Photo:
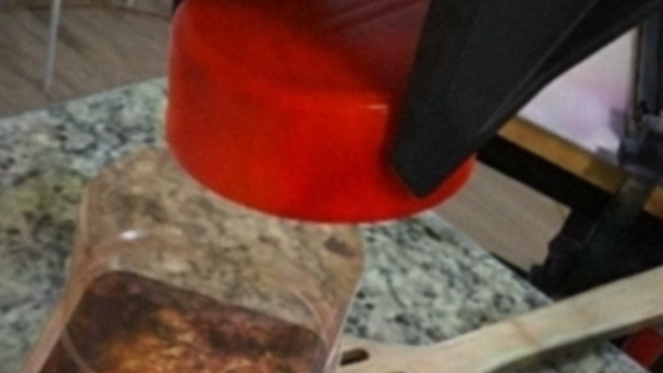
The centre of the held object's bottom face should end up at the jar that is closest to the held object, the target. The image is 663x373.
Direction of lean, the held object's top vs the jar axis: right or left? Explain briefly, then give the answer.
Lower end at (321, 136)
20 mm back along its center line: (332, 36)
If it were straight, that would be at (351, 41)
The difference has a component of 19.5 px left
At about 5.78 px/mm, that's 19.5 / 5.78 = 3.4 mm
Its top leans asin(3.4 / 20) = 10° that way, so its lower end points right
Final answer: left
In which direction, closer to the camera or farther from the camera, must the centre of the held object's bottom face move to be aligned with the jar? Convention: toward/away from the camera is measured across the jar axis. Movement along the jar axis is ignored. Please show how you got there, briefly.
Lower end at (321, 136), jar at (227, 225)
Gap along the axis ≈ 11.3 mm
Pushed straight on, it lands at (305, 185)
Its miss has a component of 60.8 px farther from the camera
Scale that way ≈ 3.12 px/mm
Offset = 60.8 / 3.12 = 19.5 mm
Final answer: closer
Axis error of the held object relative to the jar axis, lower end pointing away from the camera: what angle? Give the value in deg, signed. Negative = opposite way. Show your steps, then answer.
Lower end at (321, 136)
20 mm back along its center line: (332, 36)
If it were straight, that would be at (351, 41)
The difference has a component of 0.5 px farther from the camera
At about 2.48 px/mm, that's 0.5 / 2.48 = 0.2 mm
Its top leans asin(0.2 / 20) = 1° that way, so its lower end points closer to the camera
Final answer: -1
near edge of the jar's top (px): (194, 319)
